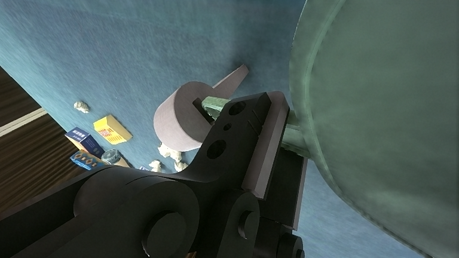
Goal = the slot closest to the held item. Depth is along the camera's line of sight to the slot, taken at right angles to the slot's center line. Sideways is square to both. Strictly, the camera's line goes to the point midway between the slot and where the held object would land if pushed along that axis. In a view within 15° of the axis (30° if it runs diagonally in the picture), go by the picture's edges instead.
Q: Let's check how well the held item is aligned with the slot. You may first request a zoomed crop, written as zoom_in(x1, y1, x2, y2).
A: zoom_in(160, 60, 260, 160)
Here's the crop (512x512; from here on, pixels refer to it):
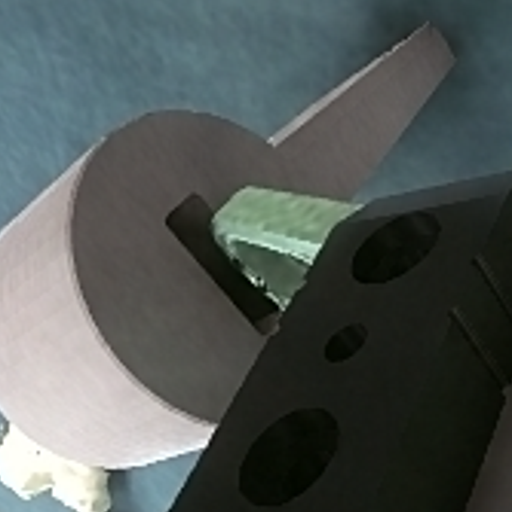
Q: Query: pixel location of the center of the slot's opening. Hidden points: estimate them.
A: (230,265)
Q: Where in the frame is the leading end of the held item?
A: (245,246)
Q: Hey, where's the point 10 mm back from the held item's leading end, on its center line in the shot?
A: (281,257)
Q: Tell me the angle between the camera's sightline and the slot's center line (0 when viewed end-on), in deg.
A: 40
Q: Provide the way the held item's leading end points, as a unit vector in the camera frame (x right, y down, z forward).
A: [-0.59, -0.24, 0.77]
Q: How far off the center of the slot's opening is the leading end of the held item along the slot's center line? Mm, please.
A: 3.7 mm
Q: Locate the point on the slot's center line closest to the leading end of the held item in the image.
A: (244,257)
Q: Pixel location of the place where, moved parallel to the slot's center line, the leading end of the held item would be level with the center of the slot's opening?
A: (230,255)
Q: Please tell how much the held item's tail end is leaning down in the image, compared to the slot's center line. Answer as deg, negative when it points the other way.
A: 21
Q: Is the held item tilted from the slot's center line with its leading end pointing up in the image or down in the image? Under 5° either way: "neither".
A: Up
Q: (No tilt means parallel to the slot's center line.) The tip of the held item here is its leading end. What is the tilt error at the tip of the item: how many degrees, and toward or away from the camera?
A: 19° away from the camera
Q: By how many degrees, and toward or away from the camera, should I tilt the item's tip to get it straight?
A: 19 degrees, toward the camera.
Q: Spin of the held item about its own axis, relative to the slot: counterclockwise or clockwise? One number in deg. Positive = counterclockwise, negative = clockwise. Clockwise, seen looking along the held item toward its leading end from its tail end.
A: 9
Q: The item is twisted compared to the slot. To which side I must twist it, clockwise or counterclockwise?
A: Clockwise
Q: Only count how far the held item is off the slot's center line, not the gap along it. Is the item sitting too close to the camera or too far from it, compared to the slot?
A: Too far
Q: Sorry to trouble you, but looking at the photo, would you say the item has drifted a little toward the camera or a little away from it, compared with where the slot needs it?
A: away
